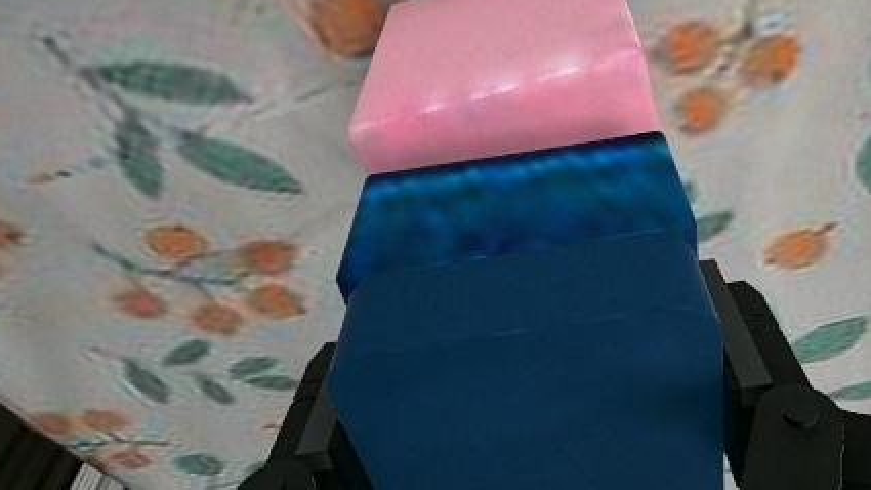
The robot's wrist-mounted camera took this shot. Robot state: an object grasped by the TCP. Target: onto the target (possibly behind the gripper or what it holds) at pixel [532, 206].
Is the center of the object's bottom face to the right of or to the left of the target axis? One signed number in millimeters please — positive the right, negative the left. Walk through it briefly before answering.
Leading end at (537, 260), target at (532, 206)
Gap along the axis ≈ 15.1 mm
Pushed straight on, it lands at (535, 215)
Its miss has a component of 2.0 px to the right
Scale that way ≈ 3.95 px/mm
Offset = 2.0 / 3.95 = 0.5 mm
Answer: +0.5
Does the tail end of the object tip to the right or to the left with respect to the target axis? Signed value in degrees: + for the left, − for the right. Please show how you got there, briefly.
Leading end at (537, 260)
30 mm back along its center line: (543, 364)
If it were straight, that would be at (542, 372)
The difference has a component of 1.9 px to the right
At about 5.06 px/mm, that's 1.9 / 5.06 = 0.4 mm
Its tail end leans asin(0.4 / 30) = 1° that way, so its leading end points to the left
Answer: -1
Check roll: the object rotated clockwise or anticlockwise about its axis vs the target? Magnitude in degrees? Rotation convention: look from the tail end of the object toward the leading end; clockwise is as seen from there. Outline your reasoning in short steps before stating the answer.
Across its leading end, its midline runs from (402, 281) to (671, 239)
Matched to the target, that would run from (408, 294) to (668, 224)
So it's rolled about 8° clockwise
Answer: clockwise, 8°
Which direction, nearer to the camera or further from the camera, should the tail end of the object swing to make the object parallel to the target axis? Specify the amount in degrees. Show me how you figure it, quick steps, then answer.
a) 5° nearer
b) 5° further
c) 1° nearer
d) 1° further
If it were straight, the object would be seen about 47° from end-on
It's seen about 42° from end-on
Its tail end leans 47 - 42 = 5° nearer to the camera, so its leading end points further from the camera
Answer: b
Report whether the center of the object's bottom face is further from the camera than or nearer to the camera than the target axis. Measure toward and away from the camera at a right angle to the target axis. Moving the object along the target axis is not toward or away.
further
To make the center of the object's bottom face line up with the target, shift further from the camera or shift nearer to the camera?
nearer
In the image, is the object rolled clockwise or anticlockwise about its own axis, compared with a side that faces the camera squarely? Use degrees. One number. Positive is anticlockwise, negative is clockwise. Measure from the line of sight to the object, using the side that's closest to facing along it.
+6
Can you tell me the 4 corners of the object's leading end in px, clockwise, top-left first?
(364, 172), (664, 125), (677, 331), (433, 369)
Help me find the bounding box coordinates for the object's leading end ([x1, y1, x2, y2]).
[364, 125, 677, 369]
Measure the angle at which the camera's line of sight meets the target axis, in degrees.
43°
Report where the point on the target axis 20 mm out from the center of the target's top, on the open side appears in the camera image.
(535, 266)
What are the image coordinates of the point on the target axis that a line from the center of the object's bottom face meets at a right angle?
(534, 250)
